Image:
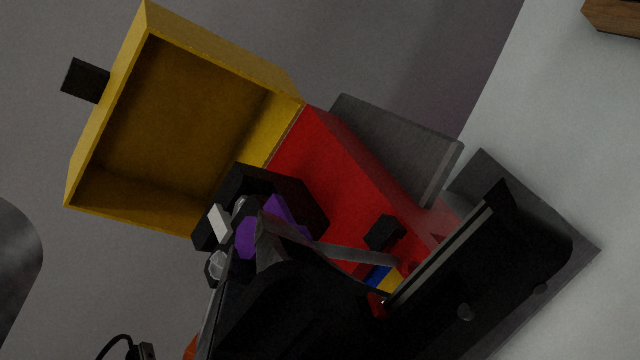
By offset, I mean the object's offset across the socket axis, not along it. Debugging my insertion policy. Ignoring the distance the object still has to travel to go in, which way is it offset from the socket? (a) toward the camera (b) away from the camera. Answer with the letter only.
b
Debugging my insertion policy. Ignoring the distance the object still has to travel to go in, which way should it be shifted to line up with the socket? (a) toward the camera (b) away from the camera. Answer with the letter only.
a
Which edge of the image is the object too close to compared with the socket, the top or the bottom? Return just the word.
top
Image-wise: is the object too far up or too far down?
Too far up
